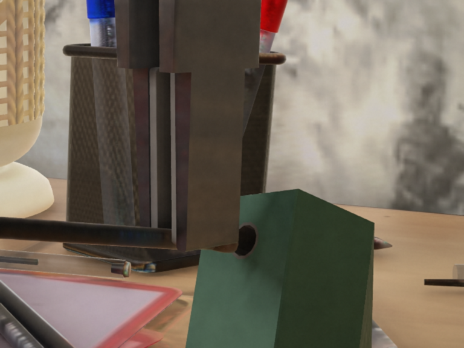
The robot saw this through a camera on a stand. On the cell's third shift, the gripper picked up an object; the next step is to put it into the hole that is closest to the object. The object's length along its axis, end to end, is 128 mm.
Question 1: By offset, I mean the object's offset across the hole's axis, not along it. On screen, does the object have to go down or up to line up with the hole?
Up
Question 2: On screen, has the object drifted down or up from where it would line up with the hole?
Down
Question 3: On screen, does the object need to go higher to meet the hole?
Yes
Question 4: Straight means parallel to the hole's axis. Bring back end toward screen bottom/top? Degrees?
Toward screen top, 13°
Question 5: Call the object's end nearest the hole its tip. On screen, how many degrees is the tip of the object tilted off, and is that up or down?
13°, up
